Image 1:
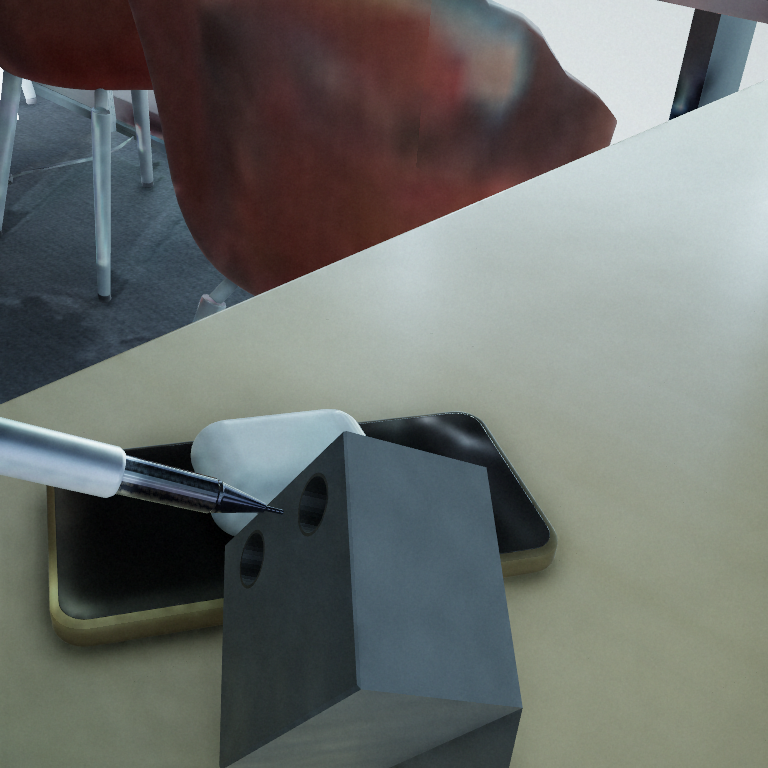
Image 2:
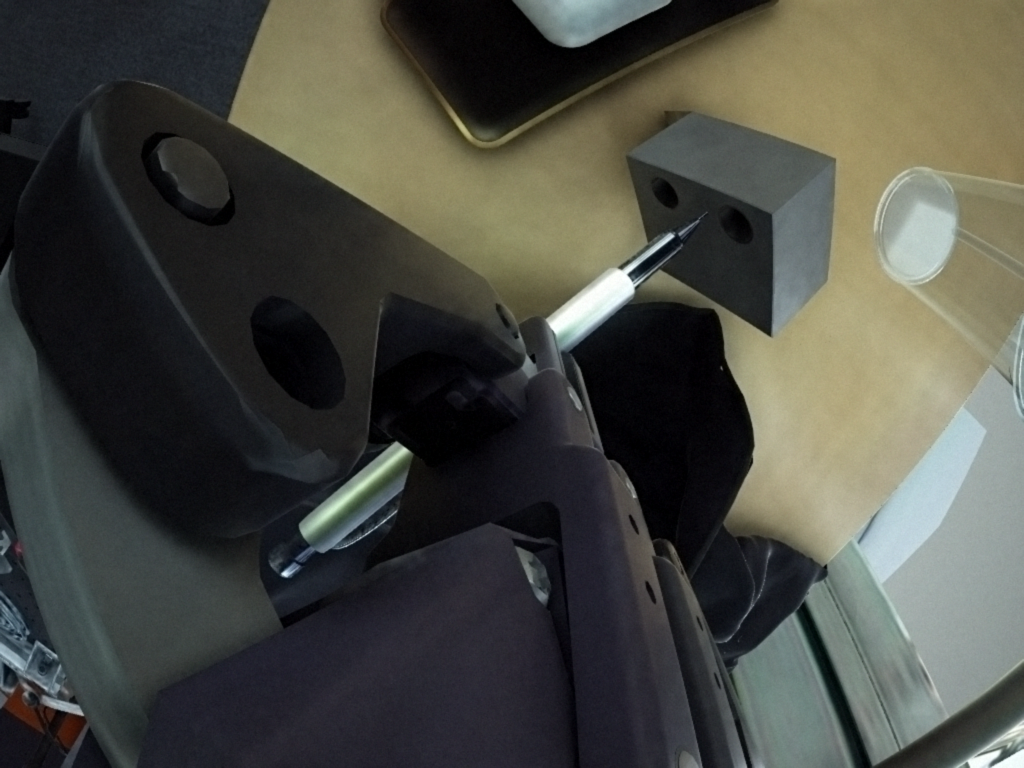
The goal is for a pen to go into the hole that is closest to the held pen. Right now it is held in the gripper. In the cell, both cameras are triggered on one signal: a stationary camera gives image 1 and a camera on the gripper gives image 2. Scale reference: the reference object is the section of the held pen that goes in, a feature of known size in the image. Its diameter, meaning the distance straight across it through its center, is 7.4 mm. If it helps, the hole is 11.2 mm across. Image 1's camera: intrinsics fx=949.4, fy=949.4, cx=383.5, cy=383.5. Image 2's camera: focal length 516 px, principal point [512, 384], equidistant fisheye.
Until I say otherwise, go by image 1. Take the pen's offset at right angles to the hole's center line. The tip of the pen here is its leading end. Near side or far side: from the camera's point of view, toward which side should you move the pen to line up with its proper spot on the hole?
Near side
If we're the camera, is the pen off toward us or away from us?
away from us
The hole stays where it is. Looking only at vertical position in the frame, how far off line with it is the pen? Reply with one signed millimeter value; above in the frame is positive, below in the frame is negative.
-3 mm
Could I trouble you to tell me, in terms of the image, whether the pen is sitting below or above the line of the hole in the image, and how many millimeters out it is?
Below, 3 mm
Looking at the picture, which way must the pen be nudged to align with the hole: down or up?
Up
